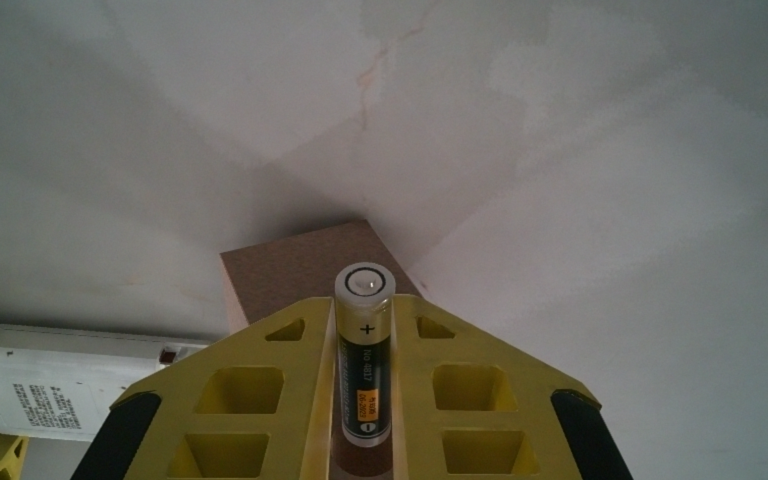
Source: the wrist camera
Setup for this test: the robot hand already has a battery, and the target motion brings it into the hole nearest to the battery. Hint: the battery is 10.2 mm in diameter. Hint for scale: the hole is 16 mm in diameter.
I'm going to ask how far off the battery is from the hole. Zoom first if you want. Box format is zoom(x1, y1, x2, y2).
zoom(200, 240, 440, 480)
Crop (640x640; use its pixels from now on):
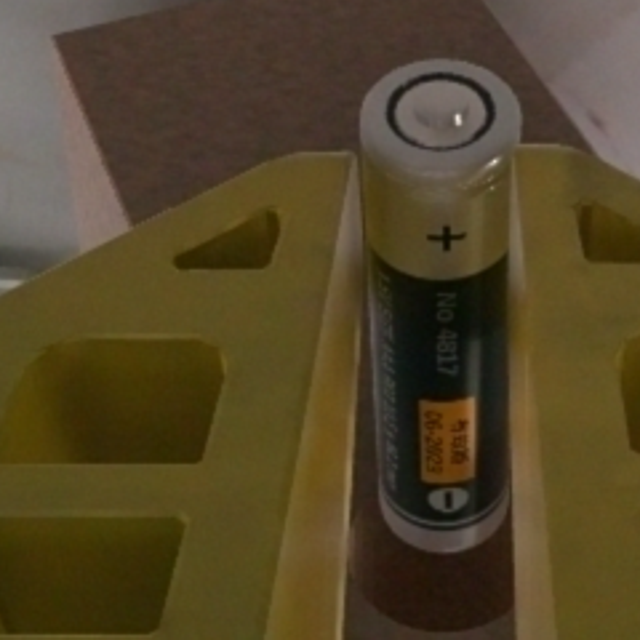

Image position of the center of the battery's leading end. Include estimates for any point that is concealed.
(444, 500)

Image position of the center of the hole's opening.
(443, 547)

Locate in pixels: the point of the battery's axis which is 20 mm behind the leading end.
(443, 343)

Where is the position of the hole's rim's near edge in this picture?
(440, 633)

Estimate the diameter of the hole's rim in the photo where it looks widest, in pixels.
192

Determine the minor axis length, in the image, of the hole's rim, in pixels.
162

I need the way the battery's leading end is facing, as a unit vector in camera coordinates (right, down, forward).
[-0.01, 0.75, 0.66]

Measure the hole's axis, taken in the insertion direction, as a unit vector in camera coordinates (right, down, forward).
[-0.04, 0.79, 0.61]

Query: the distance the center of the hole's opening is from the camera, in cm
15.6 cm

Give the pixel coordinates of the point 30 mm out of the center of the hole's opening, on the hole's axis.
(452, 297)

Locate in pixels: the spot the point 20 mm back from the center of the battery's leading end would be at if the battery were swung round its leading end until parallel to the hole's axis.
(450, 328)

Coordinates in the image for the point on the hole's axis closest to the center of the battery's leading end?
(445, 479)

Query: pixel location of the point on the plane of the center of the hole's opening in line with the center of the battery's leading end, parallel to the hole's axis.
(442, 567)

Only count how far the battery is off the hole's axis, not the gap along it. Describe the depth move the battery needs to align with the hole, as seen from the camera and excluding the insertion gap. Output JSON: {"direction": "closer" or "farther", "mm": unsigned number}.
{"direction": "farther", "mm": 2.0}

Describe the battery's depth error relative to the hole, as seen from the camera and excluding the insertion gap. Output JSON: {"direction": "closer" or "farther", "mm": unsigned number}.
{"direction": "closer", "mm": 2.0}

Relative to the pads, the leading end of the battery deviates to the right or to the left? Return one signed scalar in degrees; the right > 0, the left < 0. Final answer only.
0

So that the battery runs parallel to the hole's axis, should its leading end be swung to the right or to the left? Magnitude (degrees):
2° left

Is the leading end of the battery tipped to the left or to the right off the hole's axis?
Right

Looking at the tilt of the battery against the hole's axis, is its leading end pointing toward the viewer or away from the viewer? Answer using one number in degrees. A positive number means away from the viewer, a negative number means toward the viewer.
4

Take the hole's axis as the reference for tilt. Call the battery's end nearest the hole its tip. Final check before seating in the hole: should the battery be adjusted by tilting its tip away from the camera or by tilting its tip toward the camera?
It should be adjusted by tilting its tip 4° toward the camera.
